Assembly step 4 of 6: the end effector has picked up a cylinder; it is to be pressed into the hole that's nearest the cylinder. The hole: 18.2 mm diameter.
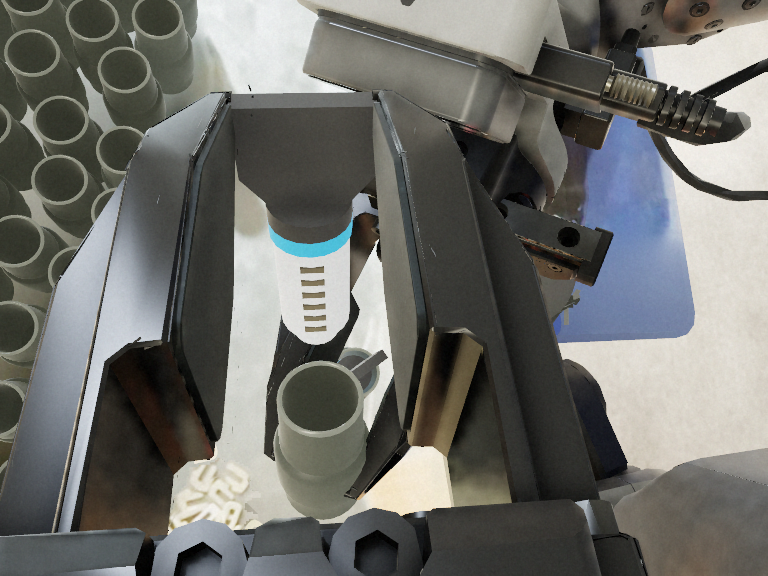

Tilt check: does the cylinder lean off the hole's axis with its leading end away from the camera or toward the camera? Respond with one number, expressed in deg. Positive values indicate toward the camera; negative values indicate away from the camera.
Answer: 1

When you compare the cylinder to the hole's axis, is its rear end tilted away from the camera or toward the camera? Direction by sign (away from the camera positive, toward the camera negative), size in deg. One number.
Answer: 1

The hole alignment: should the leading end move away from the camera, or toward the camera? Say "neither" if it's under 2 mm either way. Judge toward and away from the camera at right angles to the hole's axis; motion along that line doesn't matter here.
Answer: toward

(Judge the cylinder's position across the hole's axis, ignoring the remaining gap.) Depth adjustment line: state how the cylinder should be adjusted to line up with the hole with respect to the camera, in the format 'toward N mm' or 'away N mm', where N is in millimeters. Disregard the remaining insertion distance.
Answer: toward 5.7 mm

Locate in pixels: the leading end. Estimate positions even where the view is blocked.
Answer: (316, 326)

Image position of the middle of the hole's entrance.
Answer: (320, 395)

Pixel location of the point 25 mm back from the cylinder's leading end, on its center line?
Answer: (311, 247)

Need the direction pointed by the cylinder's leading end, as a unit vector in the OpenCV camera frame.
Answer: [-0.04, 0.65, 0.76]

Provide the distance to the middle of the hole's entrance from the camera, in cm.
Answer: 16.2 cm

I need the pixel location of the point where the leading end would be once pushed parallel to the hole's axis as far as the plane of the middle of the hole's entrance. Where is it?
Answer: (319, 375)

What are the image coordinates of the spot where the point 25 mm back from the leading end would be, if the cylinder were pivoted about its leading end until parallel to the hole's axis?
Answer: (312, 248)

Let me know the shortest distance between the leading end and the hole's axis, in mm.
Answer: 5.7 mm

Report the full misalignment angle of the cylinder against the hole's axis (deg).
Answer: 1 degree
